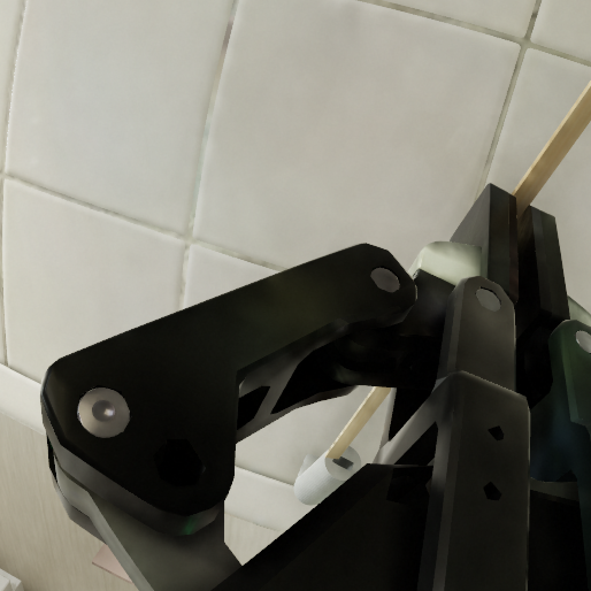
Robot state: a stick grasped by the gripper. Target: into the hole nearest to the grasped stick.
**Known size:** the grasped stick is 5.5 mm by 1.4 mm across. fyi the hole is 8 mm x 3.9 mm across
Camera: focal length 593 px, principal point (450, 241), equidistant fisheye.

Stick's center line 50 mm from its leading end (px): (385, 384)
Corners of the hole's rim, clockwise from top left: (336, 453), (354, 463), (350, 471), (332, 461)
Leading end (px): (331, 456)
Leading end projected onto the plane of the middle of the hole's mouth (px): (328, 459)

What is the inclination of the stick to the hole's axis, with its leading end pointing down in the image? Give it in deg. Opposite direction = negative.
12

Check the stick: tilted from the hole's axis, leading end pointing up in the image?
No
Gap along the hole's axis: 3.8 mm
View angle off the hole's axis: 24°

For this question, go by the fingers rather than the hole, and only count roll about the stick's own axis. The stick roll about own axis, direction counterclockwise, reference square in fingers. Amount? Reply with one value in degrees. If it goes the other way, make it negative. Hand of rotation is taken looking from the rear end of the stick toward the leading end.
15
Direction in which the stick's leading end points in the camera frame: [-0.47, 0.70, 0.53]

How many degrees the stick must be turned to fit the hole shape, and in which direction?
25° clockwise
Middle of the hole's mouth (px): (343, 462)

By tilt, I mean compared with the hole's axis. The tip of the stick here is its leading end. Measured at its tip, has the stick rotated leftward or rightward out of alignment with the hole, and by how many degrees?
Leftward, 2°

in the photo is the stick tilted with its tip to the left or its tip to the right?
left
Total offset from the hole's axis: 5.7 mm
